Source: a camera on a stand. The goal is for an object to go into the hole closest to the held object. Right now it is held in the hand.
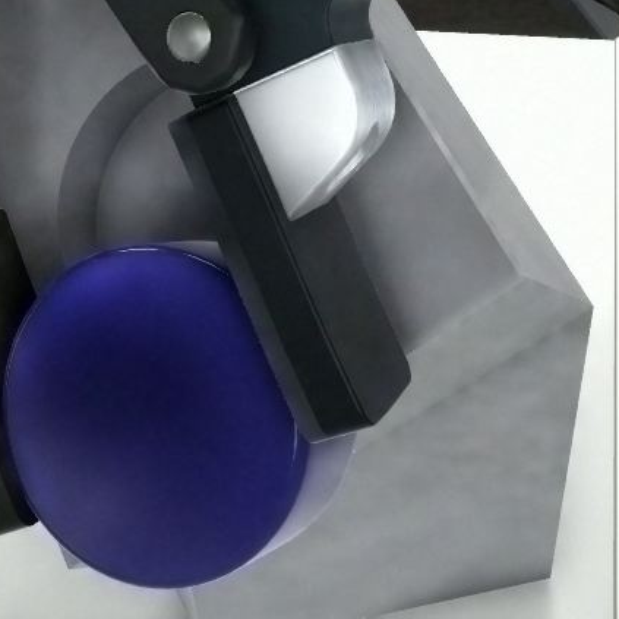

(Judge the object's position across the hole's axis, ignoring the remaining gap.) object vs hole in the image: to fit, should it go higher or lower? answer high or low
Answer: high
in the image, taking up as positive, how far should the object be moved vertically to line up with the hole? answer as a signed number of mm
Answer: +25 mm
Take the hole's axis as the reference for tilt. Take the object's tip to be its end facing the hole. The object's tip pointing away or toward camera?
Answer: away
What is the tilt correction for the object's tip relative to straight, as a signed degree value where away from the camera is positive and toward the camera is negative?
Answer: -6°
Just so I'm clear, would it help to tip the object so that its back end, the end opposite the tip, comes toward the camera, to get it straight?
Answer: No
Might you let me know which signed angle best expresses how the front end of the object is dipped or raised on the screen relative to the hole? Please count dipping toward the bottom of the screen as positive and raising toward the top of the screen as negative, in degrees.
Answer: -10°
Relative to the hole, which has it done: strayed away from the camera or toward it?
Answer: toward
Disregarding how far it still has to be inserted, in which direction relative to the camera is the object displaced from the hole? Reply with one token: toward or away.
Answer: toward
